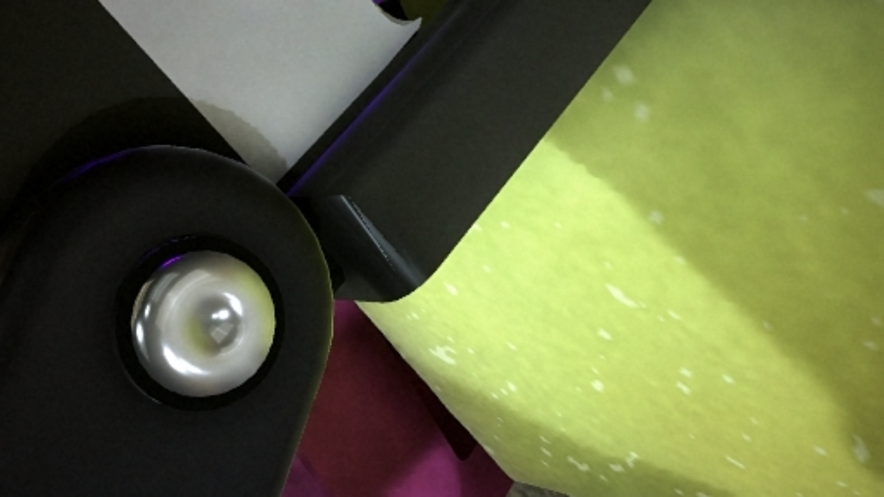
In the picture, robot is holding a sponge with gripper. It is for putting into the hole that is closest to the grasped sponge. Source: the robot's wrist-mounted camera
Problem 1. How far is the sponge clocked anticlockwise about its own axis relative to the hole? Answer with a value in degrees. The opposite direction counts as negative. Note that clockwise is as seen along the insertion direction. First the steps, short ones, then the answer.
Across its leading end, its midline runs from [230, 39] to [547, 425]
Matched to the hole, that would run from [246, 26] to [537, 439]
So it's rolled about 4° anticlockwise
=> 4
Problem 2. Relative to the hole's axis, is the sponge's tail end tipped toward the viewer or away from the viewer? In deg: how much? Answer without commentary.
14° toward
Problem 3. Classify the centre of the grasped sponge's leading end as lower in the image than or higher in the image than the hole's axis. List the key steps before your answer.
Leading end at [406, 253], hole at [397, 240]
Gap along the axis ≈ 7.3 mm
Pushed straight in, it lands at [365, 254]
Its miss has a component of 13.2 px toward the bottom of the picture
Scale that way ≈ 7.4 px/mm
Offset = 13.2 / 7.4 = 1.8 mm
=> lower
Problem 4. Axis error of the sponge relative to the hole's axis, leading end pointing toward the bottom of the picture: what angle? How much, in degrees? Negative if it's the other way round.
1
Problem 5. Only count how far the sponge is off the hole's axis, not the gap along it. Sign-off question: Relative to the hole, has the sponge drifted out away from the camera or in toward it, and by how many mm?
In toward the camera, 6.2 mm
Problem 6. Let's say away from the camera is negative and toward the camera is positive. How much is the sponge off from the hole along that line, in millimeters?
+6.2 mm
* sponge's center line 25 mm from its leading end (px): [537, 249]
